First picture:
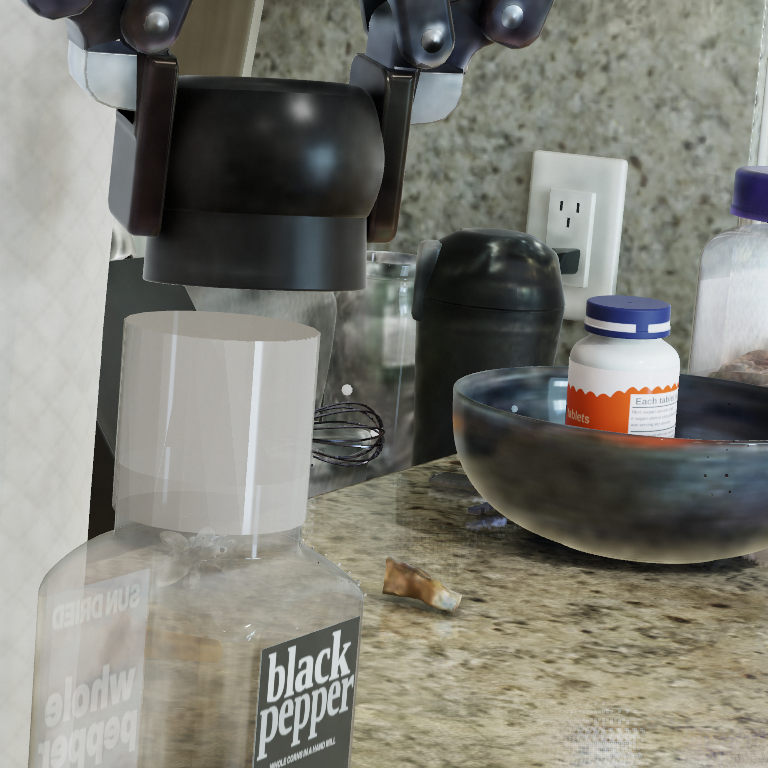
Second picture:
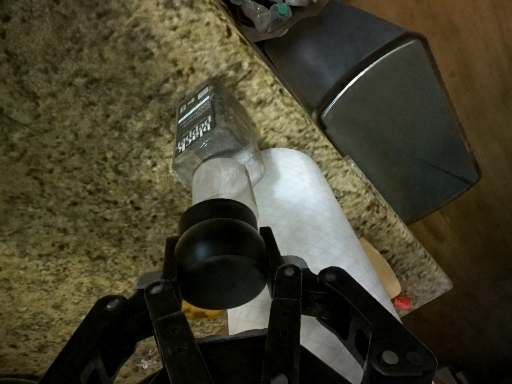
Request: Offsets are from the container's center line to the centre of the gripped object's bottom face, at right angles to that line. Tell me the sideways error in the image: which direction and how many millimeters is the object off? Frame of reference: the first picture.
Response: Right, 6.2 mm
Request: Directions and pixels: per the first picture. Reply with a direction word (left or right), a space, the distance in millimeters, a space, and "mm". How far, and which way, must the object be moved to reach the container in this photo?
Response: left 6.2 mm
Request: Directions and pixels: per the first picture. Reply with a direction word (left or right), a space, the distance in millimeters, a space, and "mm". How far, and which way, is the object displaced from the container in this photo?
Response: right 6.2 mm
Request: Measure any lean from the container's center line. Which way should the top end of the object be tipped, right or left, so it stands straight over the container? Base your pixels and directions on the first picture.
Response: It should be tipped right.
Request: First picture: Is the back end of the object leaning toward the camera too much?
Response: No
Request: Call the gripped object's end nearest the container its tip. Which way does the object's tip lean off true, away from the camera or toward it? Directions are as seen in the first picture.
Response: Toward
